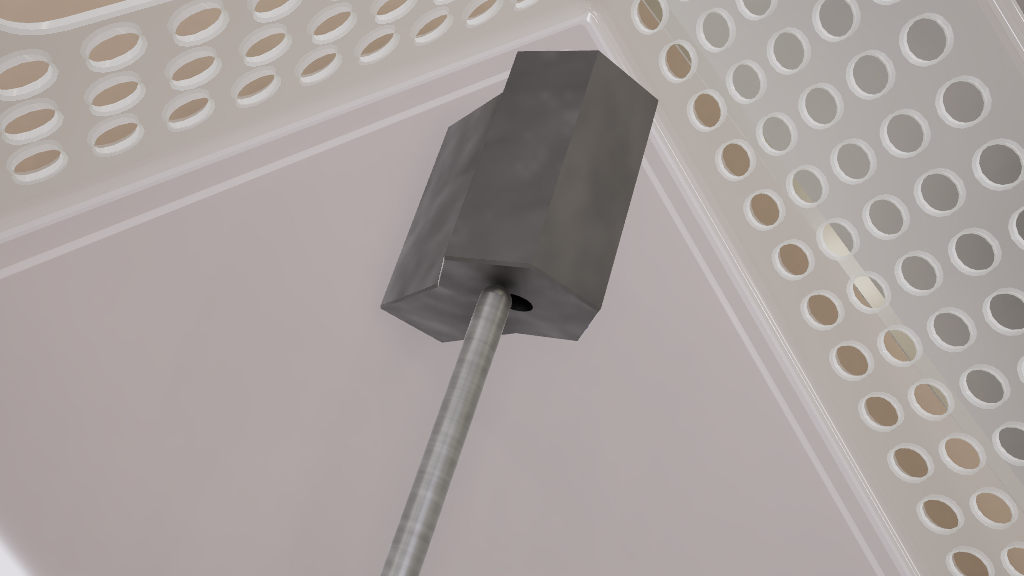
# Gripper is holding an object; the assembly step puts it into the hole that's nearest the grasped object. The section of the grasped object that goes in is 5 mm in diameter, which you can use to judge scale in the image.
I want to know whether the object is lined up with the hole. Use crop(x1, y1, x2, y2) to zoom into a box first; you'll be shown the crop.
crop(410, 230, 630, 450)
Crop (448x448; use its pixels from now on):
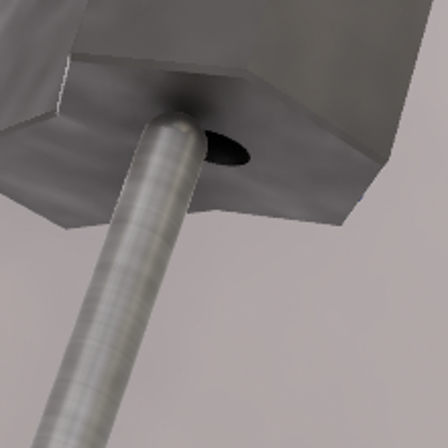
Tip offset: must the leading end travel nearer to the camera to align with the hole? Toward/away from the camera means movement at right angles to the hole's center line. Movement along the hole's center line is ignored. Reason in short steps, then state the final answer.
Leading end at (183, 116), hole at (211, 147)
Gap along the axis ≈ 0.1 mm
Pushed straight in, it lands at (184, 114)
Its miss has a component of 22.5 px nearer to the camera
Scale that way ≈ 5.12 px/mm
Offset = 22.5 / 5.12 = 4.4 mm
=> no
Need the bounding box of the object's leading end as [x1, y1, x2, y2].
[154, 100, 213, 131]
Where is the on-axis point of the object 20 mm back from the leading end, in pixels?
(97, 363)
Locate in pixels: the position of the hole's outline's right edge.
(250, 159)
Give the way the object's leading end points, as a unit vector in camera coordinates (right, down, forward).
[0.30, -0.87, 0.40]
